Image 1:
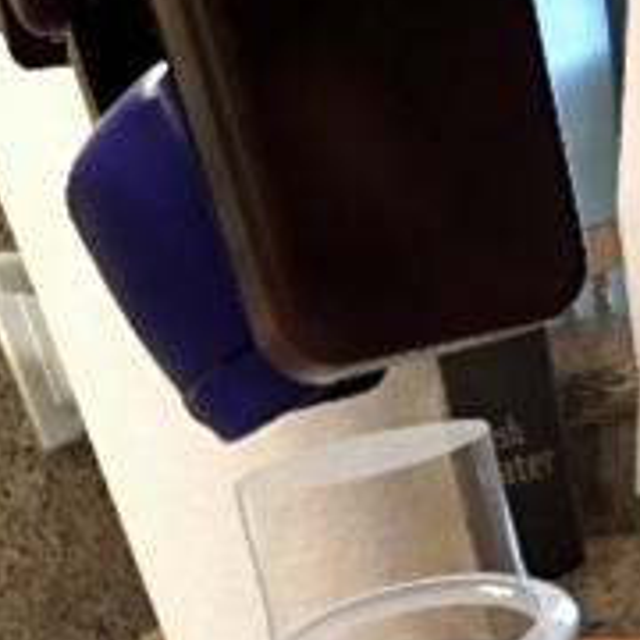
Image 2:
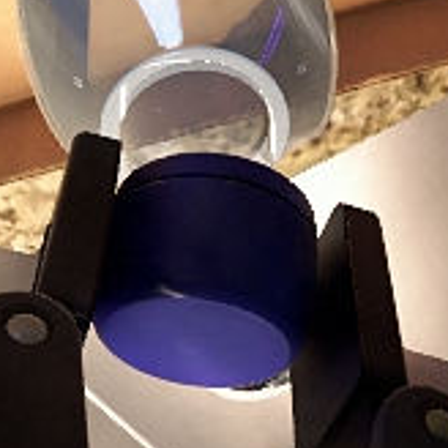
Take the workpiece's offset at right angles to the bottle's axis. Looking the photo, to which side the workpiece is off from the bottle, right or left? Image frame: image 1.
Right

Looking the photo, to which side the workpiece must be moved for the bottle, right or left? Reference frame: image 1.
Left

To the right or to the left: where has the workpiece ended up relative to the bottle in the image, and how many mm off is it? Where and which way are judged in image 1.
To the right, 2.8 mm

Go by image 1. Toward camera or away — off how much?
1.5 mm away from the camera.

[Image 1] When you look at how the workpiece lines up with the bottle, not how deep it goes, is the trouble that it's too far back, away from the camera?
Yes

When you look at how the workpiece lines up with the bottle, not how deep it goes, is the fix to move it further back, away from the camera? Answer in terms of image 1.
No

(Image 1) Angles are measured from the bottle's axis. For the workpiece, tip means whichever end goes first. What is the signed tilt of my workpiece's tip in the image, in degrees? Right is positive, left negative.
19°

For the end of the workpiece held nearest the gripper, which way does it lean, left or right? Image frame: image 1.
left

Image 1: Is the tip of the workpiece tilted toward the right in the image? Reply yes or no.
yes
